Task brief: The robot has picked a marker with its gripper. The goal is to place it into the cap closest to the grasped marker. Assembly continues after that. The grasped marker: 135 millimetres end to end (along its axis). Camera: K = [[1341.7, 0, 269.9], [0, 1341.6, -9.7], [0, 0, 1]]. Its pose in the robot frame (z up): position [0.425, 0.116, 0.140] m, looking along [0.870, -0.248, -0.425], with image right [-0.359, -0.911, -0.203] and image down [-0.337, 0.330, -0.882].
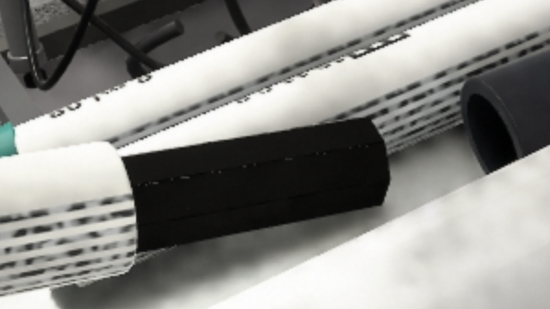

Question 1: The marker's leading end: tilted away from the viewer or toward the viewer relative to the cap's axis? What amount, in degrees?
12 degrees away

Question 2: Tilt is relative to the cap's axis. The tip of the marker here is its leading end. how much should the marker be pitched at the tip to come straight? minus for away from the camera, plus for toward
+12°

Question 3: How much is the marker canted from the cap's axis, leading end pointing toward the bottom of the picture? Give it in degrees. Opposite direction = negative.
+10

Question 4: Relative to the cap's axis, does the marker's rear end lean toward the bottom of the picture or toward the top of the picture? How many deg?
10 degrees up

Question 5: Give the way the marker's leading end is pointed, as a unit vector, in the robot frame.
[0.06, -0.96, -0.26]

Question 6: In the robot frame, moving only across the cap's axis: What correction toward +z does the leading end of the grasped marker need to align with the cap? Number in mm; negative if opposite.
-5.1

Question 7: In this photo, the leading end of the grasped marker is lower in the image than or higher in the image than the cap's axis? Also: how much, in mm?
4.2 mm higher

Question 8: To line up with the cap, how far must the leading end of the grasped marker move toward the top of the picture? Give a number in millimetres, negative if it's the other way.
-4.2

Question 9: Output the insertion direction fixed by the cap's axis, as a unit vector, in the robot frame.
[0.00, -1.00, 0.00]

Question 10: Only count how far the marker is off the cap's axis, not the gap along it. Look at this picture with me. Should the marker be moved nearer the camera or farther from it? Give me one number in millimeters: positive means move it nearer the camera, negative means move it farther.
-2.9 mm

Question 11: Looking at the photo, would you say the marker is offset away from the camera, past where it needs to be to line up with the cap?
No

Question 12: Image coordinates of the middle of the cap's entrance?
(494, 140)

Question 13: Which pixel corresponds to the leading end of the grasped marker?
(367, 160)

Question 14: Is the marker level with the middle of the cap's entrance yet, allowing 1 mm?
no

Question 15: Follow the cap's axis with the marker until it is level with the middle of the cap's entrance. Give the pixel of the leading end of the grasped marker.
(489, 111)

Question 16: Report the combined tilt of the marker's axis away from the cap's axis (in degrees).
16
